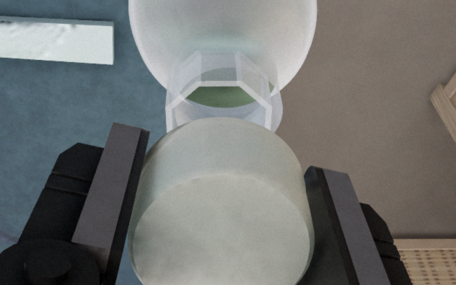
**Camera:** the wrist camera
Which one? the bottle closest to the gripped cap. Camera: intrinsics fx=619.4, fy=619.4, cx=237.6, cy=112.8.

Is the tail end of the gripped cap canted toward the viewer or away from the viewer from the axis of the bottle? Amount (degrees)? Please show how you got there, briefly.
If it were straight, the gripped cap would be seen about 44° from end-on
It's seen about 33° from end-on
Its tail end leans 44 - 33 = 11° toward the viewer, so its leading end points away from the viewer
=> toward, 11°

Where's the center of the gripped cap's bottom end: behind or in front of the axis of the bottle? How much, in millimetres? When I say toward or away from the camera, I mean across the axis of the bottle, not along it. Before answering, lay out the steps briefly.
Leading end at [220, 192], bottle at [219, 124]
Gap along the axis ≈ 30.4 mm
Pushed straight on, it lands at [217, 98]
Its miss has a component of 26.2 px toward the viewer
Scale that way ≈ 3.5 px/mm
Offset = 26.2 / 3.5 = 7.5 mm
=> in front, 7.5 mm

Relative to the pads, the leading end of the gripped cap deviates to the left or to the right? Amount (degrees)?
0°

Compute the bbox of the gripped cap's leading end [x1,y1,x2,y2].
[135, 116, 304, 260]

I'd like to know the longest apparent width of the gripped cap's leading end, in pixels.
169 px

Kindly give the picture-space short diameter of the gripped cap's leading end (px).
143 px

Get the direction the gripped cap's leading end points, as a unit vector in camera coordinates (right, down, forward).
[-0.04, -0.44, 0.90]

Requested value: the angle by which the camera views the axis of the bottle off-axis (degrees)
38°
